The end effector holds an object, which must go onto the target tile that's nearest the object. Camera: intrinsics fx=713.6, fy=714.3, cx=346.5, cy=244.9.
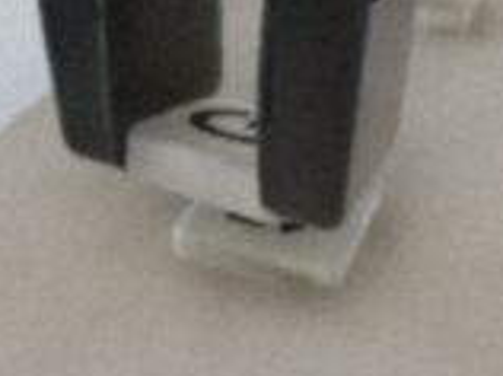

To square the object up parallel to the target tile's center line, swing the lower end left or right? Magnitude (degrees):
Right, 9°
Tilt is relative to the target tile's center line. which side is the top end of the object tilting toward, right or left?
right
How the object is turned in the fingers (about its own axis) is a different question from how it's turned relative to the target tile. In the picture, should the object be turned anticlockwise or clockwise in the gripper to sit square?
anticlockwise
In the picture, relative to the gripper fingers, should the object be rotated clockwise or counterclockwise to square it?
It should be rotated counterclockwise.
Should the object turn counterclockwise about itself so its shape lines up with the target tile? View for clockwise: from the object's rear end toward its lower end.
Yes
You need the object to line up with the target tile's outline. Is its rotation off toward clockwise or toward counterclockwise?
It's off toward clockwise.
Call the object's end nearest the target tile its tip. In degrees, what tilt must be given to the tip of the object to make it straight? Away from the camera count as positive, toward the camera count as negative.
+16°
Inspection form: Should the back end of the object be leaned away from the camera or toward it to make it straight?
The back end should be leaned 16° toward the camera.
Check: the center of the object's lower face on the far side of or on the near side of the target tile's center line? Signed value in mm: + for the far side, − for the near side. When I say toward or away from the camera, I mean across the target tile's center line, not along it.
-2.7
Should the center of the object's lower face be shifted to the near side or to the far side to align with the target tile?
Far side
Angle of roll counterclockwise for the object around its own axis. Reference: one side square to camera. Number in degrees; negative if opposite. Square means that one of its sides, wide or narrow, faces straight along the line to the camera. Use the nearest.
-31
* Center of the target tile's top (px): [282, 198]
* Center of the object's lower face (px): [238, 173]
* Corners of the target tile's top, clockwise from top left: [241, 137], [386, 170], [333, 275], [165, 230]
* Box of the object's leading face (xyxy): [103, 133, 356, 227]
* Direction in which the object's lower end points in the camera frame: [-0.17, 0.90, 0.41]
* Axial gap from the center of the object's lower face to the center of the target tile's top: 5.9 mm
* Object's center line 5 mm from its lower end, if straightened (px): [235, 133]
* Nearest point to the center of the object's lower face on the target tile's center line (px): [280, 157]
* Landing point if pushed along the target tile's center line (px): [241, 215]
